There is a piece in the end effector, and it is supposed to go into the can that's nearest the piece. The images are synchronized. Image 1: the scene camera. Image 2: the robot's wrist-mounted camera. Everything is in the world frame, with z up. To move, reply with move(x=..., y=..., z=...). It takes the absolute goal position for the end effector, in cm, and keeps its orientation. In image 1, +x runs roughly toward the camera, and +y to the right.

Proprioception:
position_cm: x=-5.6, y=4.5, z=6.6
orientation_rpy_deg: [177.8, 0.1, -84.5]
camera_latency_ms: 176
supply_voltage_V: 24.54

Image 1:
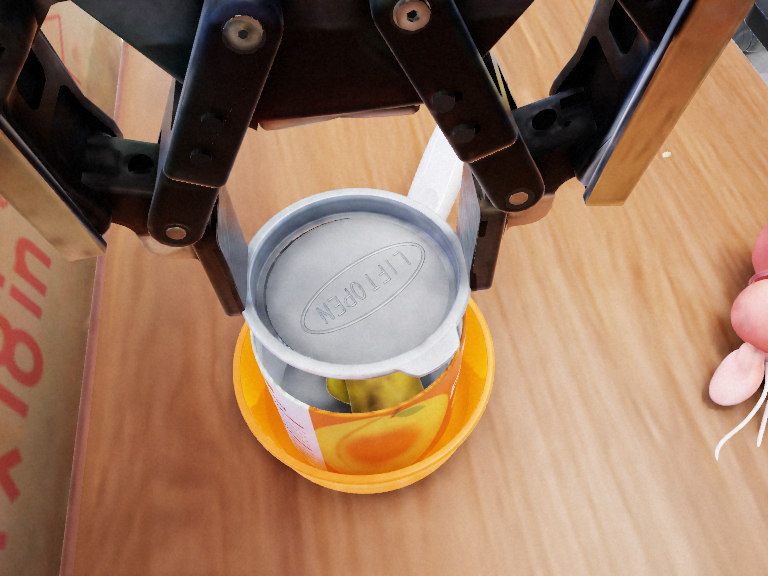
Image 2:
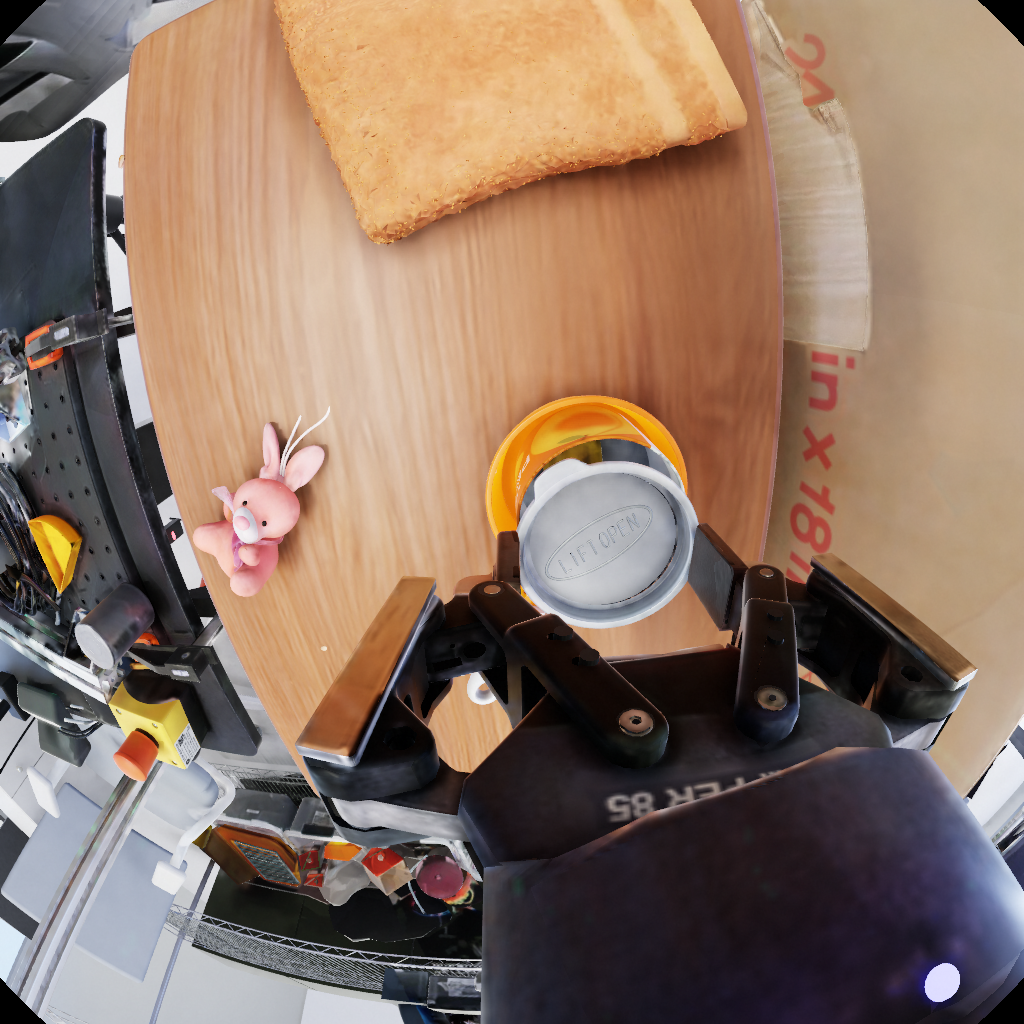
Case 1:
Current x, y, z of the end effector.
x=-5.6, y=4.5, z=6.6
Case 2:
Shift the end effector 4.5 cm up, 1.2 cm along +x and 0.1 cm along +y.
move(x=-4.4, y=4.6, z=11.1)
